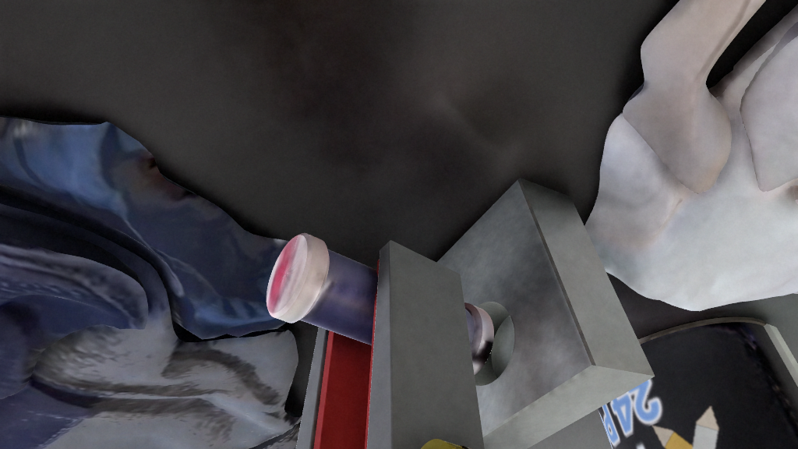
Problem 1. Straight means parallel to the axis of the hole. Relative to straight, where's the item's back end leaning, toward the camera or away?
It's leaning toward the camera.
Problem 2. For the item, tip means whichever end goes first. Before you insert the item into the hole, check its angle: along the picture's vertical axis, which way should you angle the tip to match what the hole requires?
Up
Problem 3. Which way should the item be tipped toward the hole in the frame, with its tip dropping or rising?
rising
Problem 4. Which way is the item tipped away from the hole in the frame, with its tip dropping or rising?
dropping
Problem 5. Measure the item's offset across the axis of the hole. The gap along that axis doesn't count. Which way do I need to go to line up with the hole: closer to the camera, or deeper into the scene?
Deeper into the scene.
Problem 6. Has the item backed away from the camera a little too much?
No
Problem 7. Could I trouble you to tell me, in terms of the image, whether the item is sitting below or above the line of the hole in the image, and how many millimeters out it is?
Below, 1.1 mm
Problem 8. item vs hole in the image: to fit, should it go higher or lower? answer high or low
high
